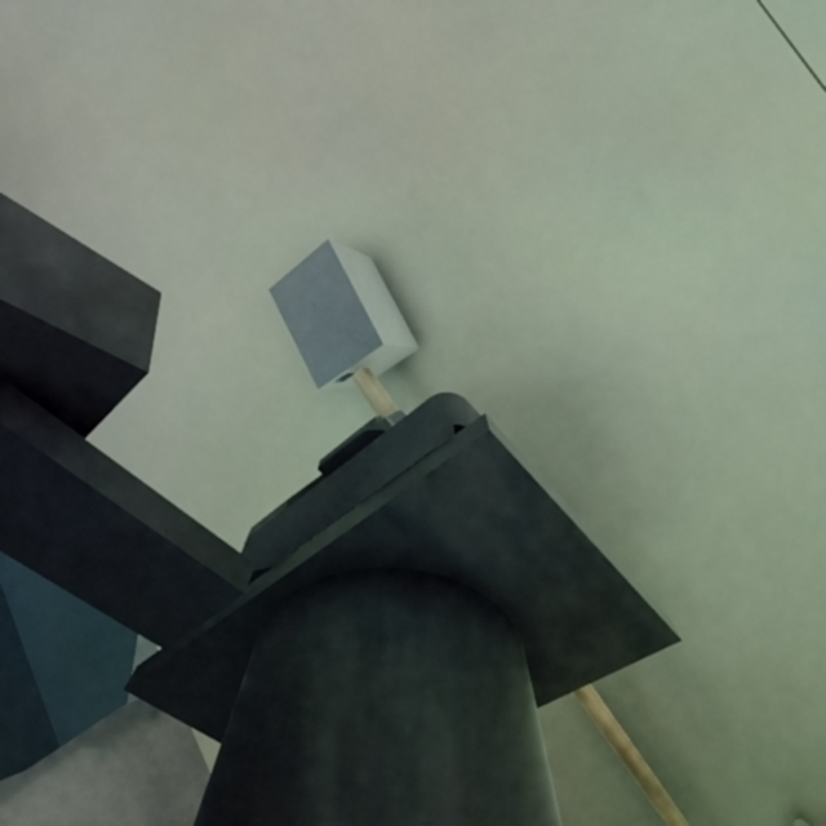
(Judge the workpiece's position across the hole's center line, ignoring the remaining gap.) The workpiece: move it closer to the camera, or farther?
Farther
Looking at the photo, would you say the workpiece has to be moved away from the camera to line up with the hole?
Yes
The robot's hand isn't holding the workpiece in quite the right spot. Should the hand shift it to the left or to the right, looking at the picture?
It should shift it to the left.
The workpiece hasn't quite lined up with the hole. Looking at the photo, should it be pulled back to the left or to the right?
It should be pulled back to the left.
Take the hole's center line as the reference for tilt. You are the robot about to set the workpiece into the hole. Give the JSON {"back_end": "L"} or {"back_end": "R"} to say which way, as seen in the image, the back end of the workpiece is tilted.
{"back_end": "R"}
